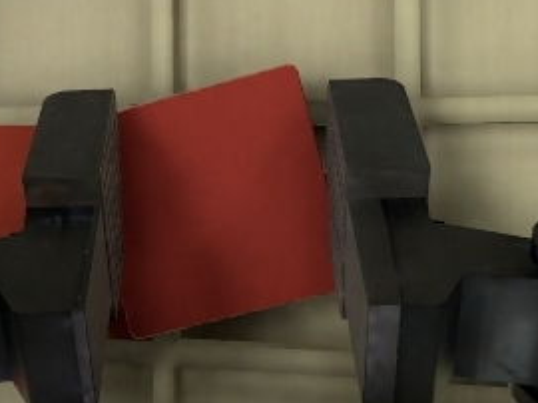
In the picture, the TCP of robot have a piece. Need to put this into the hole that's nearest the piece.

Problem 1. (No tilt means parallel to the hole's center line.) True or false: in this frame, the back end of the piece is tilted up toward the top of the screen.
False
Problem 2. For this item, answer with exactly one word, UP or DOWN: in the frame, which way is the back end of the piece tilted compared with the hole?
DOWN
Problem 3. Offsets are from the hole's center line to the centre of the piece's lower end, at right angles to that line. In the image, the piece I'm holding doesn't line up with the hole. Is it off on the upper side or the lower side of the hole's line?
upper
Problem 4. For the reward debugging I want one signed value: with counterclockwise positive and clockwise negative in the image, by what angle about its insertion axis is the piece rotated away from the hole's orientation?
14°
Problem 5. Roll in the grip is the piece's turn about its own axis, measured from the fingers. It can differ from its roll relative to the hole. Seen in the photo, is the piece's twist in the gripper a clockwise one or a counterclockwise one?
It's a counterclockwise twist.
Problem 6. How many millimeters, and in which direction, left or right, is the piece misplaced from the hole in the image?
6.8 mm, left
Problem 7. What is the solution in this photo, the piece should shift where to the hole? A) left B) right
B
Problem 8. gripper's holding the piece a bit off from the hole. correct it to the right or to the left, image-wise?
to the right
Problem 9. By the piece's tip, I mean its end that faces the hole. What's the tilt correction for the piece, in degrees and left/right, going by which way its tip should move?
12° right
